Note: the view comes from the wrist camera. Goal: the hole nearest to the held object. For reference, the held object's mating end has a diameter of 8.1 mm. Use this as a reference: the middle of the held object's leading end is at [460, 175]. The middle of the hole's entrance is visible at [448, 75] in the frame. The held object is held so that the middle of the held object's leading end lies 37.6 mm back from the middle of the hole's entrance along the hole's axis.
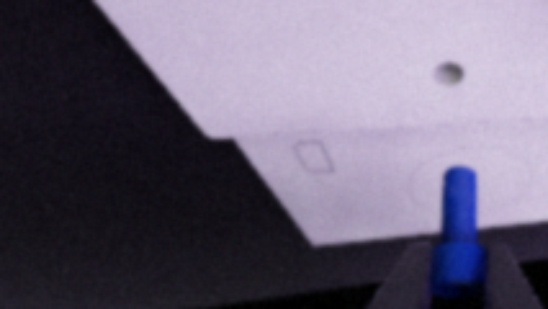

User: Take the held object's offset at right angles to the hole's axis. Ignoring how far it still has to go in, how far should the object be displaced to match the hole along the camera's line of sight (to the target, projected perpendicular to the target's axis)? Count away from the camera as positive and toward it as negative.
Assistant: +2 mm
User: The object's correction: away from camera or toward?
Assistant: Away from the camera.
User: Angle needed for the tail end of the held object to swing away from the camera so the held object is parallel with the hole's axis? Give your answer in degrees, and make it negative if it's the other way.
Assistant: 1
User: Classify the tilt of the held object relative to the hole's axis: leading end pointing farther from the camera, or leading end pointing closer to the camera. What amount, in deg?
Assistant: Farther, 1°
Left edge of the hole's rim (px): [433, 76]
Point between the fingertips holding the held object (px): [464, 251]
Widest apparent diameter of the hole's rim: 30 px
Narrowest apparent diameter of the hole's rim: 23 px
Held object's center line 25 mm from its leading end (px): [458, 273]
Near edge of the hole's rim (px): [447, 63]
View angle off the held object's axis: 56°
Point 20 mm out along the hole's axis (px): [455, 126]
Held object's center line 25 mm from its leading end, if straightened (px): [472, 273]
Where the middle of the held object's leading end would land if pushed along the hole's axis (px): [446, 69]
